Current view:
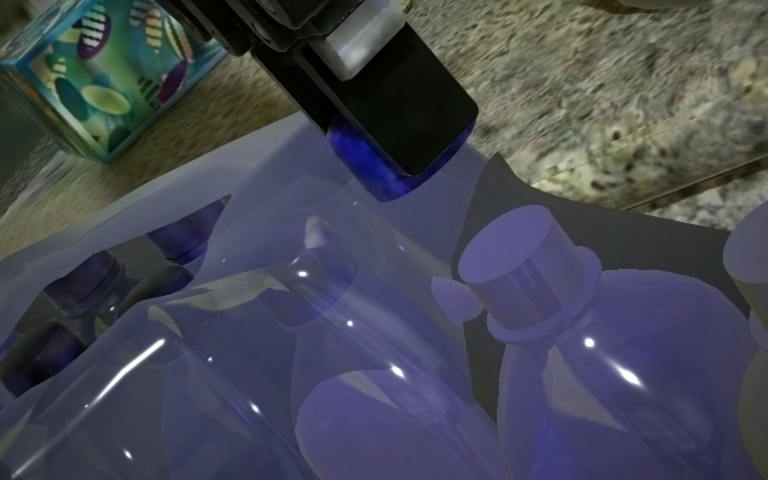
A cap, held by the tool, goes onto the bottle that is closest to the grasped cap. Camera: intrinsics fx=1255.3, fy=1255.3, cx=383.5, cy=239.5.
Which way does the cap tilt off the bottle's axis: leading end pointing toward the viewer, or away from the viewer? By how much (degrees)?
toward, 4 degrees

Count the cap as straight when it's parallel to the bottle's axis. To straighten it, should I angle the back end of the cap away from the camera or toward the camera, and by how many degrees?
Toward the camera, 4 degrees

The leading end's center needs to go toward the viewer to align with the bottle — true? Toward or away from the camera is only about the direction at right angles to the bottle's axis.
yes

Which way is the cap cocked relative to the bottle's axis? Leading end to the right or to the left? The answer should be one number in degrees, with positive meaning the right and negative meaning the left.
4

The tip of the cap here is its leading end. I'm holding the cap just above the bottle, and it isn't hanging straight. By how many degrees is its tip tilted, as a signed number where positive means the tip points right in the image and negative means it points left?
4°

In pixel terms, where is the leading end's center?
(424, 154)

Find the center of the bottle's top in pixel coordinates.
(503, 243)

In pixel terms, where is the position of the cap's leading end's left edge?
(375, 198)

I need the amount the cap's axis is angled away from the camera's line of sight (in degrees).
73 degrees

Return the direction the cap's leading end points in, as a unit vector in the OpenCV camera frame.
[0.65, 0.69, 0.33]

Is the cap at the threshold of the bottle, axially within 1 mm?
no

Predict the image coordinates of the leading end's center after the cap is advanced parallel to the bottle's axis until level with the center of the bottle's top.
(491, 241)
